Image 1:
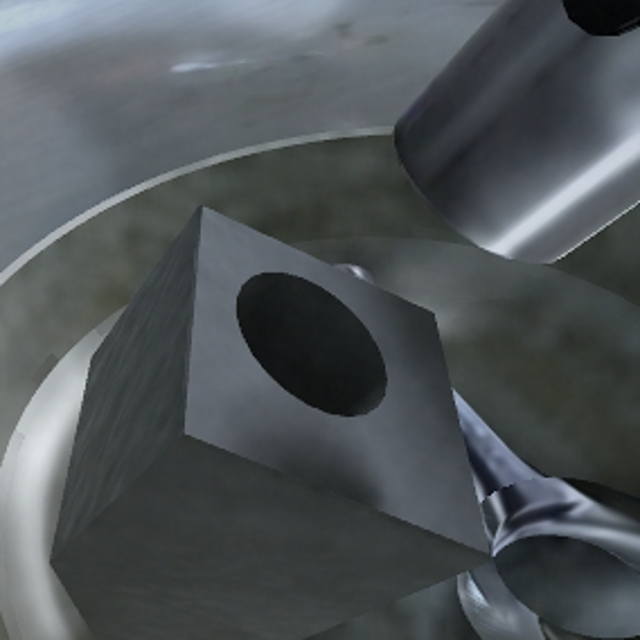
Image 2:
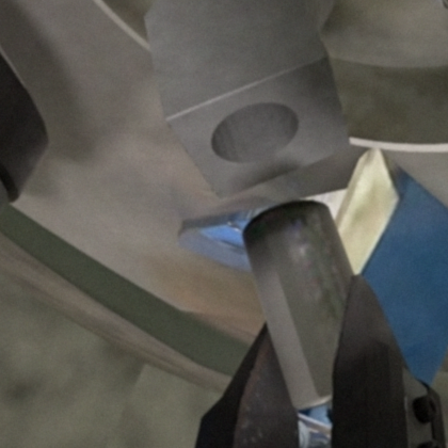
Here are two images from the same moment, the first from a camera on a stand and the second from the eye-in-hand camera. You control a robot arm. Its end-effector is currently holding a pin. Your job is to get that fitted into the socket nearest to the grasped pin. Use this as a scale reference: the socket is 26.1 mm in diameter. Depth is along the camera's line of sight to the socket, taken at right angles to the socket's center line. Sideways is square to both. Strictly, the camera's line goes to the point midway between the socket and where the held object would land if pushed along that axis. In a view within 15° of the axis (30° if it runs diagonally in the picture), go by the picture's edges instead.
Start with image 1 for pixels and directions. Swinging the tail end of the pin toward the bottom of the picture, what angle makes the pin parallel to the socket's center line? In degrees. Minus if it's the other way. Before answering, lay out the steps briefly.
Leading end at (475, 187)
10 mm back along its center line: (550, 119)
If it were straight, that would be at (551, 117)
The difference has a component of 1.4 px toward the bottom of the picture
At about 9.84 px/mm, that's 1.4 / 9.84 = 0.1 mm
Its tail end leans asin(0.1 / 10) = 1° that way, so its leading end points toward the top of the picture
=> -1

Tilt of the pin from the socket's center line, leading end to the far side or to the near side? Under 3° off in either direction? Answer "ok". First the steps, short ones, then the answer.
If it were straight, the pin would be seen about 71° from end-on
It's seen about 67° from end-on
Its tail end leans 71 - 67 = 4° to the near side, so its leading end points to the far side
=> Far side

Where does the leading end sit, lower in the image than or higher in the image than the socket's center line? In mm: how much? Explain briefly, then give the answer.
Leading end at (475, 187), socket at (312, 339)
Gap along the axis ≈ 30.1 mm
Pushed straight in, it lands at (311, 337)
Its miss has a component of 2.5 px toward the top of the picture
Scale that way ≈ 6.91 px/mm
Offset = 2.5 / 6.91 = 0.4 mm
=> 0.4 mm higher

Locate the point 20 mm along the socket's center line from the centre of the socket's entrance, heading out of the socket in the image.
(412, 248)

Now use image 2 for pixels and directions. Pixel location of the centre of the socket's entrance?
(255, 134)

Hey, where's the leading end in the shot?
(285, 221)

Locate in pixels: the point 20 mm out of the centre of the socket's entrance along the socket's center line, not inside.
(275, 190)

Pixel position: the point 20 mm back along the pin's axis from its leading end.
(308, 291)

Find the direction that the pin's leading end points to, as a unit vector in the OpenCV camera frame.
[-0.30, -0.79, 0.54]

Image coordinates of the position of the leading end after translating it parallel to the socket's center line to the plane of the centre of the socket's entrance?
(254, 134)
